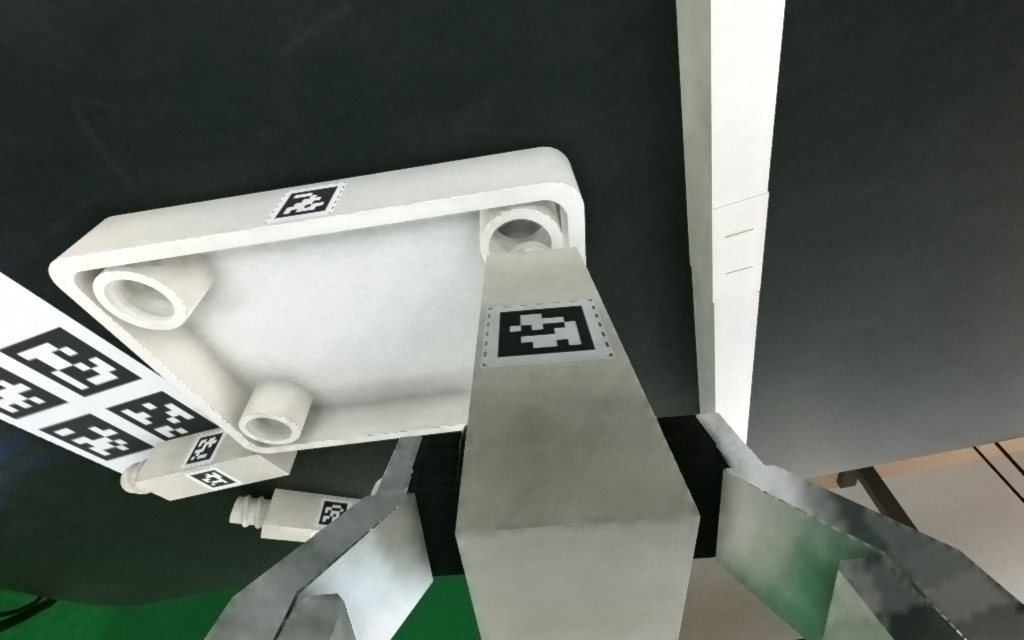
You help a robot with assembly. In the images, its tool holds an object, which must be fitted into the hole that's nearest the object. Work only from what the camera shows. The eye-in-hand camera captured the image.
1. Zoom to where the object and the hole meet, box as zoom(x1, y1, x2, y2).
zoom(370, 140, 700, 470)
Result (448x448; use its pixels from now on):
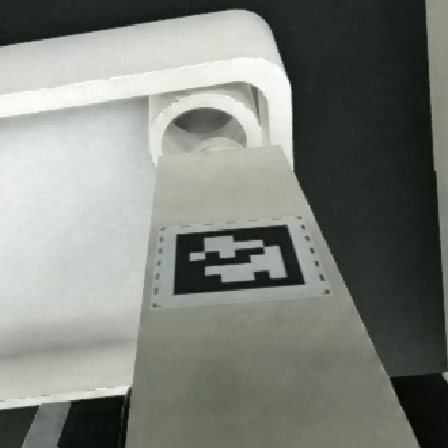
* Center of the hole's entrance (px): [203, 144]
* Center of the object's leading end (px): [218, 169]
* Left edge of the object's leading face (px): [184, 173]
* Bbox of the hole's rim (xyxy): [161, 107, 246, 178]
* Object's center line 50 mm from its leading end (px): [230, 253]
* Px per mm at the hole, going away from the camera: 2.9
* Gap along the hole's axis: 2.5 mm
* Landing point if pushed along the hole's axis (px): [217, 164]

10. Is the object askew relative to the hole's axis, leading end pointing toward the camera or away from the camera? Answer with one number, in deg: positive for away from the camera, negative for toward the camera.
15

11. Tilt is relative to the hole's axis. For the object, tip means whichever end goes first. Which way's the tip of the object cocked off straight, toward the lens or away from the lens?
Away

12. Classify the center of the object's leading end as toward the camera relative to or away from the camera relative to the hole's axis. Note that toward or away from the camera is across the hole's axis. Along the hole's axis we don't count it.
Away
